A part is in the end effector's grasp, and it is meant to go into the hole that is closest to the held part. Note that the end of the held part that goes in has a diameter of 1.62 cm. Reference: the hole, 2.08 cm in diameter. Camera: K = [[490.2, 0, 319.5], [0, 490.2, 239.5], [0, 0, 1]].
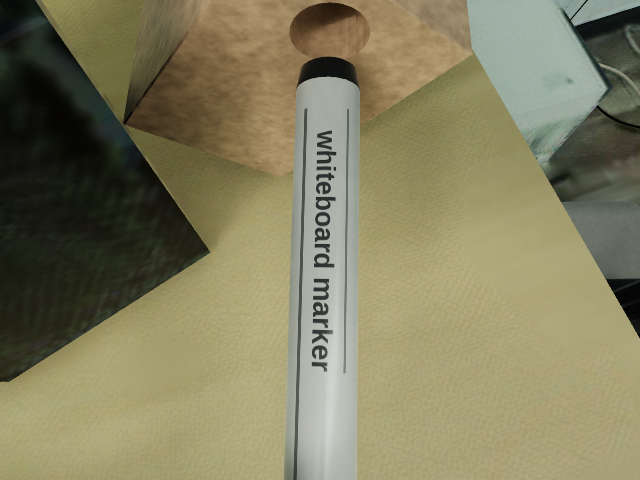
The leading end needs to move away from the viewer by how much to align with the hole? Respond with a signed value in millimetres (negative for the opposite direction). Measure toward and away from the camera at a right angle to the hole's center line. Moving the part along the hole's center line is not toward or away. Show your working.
Leading end at (328, 68), hole at (329, 34)
Gap along the axis ≈ 9.4 mm
Pushed straight in, it lands at (328, 39)
Its miss has a component of 5.0 px away from the viewer
Scale that way ≈ 2.76 px/mm
Offset = 5.0 / 2.76 = 1.8 mm
Answer: -1.8

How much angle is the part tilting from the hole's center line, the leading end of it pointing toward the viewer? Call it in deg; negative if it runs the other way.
+9

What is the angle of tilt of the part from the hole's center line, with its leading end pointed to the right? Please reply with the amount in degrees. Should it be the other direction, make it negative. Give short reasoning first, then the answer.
Leading end at (328, 68)
50 mm back along its center line: (324, 262)
If it were straight, that would be at (327, 255)
The difference has a component of 2.8 px to the left
At about 4.34 px/mm, that's 2.8 / 4.34 = 0.6 mm
Its rear end leans asin(0.6 / 50) = 1° that way, so its leading end points to the right
Answer: +1

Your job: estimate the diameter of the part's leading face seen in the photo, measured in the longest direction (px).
58

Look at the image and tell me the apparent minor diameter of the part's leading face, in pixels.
30

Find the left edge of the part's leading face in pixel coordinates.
(299, 68)

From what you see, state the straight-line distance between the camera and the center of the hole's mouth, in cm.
13.8 cm

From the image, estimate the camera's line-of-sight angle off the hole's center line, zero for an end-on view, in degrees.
48
